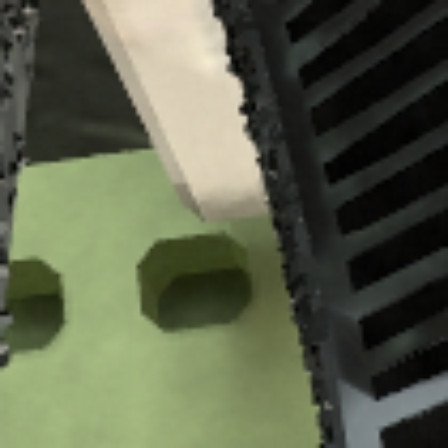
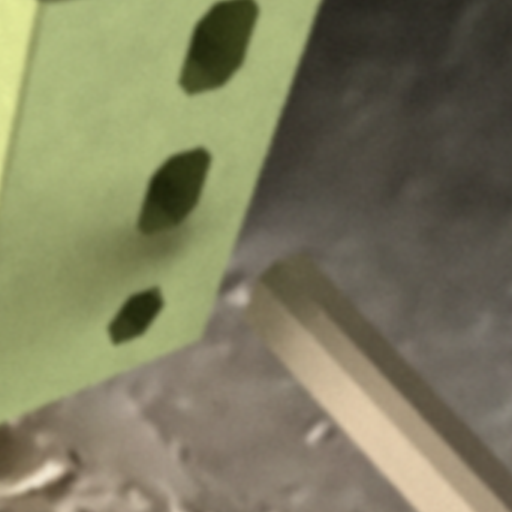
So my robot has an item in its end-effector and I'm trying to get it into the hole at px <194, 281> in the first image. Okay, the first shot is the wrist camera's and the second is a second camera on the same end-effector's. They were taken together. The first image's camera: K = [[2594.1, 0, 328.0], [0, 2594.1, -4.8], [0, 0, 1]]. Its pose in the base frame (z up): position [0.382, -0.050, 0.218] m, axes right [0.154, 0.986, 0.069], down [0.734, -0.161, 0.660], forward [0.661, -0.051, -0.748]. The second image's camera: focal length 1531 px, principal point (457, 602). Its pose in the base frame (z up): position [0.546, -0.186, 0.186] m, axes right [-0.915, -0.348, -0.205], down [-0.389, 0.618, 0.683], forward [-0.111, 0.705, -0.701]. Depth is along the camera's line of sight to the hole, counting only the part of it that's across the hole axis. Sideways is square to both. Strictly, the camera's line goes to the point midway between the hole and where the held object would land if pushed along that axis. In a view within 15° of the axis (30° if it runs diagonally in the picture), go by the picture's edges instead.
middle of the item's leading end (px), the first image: (233, 175)
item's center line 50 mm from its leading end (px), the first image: (181, 38)
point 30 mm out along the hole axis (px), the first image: (152, 199)
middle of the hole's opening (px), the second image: (174, 191)
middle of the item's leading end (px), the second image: (276, 289)
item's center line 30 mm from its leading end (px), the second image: (442, 468)
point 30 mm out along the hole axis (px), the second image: (358, 362)
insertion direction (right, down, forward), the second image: [-0.71, -0.68, 0.21]
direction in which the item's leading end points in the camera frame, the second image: [-0.65, -0.72, 0.24]
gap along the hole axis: 13.1 mm
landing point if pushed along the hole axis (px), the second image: (201, 219)
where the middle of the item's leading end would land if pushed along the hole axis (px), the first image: (247, 212)
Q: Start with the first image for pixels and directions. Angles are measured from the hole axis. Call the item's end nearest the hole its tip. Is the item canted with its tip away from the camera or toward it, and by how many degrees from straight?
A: Tip away from the camera, 5°
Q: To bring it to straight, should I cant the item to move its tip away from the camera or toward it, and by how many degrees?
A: Tip toward the camera, 5°
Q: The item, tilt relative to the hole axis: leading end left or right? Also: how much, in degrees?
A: 0°
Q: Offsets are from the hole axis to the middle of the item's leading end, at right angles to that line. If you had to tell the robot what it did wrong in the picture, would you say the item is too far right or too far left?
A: I'd say it's too far right.
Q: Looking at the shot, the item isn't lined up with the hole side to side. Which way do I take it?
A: Left
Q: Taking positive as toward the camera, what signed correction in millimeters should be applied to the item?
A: +4.3 mm
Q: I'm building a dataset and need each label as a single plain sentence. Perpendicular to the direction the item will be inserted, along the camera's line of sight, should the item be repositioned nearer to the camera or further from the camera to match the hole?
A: It should be repositioned nearer to the camera.
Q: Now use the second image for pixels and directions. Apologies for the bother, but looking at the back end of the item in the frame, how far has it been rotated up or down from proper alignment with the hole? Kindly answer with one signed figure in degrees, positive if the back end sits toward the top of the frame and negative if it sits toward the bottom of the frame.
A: -4°
